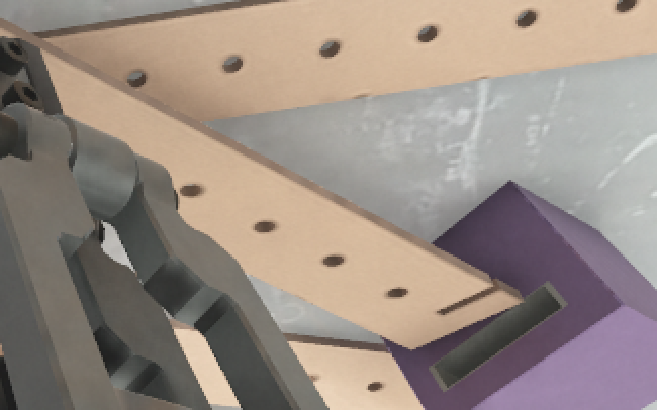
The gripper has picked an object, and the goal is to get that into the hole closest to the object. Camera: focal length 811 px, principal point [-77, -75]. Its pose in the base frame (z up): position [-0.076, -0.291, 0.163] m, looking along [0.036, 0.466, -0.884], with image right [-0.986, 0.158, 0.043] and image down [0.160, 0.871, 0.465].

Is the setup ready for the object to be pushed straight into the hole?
Not yet. Turn the object 11 deg anticlockwise, as seen from its tail end. Shift the object 6.4 mm toward the viewer. Then guide it straight in.
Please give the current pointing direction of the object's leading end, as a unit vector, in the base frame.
[-0.75, 0.67, 0.00]
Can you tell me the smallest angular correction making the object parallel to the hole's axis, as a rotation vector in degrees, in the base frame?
[0, 0, 0]
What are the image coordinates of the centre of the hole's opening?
[494, 337]
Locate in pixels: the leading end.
[463, 321]
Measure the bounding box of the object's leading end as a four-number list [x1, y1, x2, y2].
[407, 290, 524, 350]
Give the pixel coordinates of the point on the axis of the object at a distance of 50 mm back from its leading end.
[334, 257]
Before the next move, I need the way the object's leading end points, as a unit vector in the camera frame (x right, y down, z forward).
[0.84, 0.46, 0.28]
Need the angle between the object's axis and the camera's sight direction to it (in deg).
35 deg
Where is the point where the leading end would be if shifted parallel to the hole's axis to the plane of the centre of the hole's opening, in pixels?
[472, 325]
